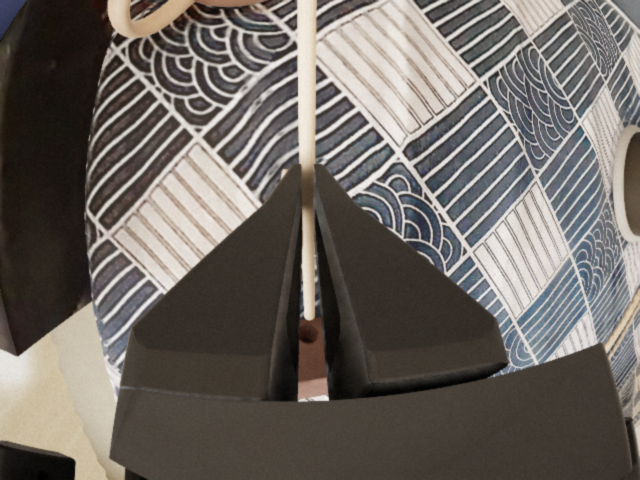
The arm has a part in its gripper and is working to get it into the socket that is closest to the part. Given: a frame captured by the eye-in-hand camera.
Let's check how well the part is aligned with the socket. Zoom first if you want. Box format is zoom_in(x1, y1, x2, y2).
zoom_in(260, 270, 360, 370)
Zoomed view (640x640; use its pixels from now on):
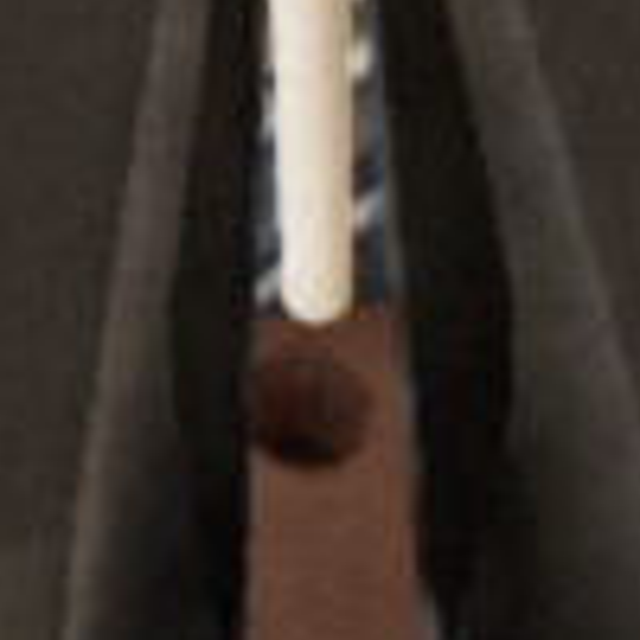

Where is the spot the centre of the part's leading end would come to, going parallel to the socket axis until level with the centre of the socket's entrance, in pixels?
(308, 333)

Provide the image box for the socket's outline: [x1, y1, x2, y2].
[235, 350, 374, 469]

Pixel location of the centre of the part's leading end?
(317, 299)

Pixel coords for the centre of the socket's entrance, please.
(305, 408)

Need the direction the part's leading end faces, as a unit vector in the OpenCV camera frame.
[-0.01, 0.78, 0.62]

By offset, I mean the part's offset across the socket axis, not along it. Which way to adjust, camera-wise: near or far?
Near.

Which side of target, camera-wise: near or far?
Far.

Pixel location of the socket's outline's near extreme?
(290, 467)

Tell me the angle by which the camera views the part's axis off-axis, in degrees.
37°

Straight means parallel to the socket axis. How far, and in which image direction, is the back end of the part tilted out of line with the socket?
9° to the left

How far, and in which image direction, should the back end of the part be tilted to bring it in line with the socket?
9° to the right

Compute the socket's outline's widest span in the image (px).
142 px

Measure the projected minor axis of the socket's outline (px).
116 px
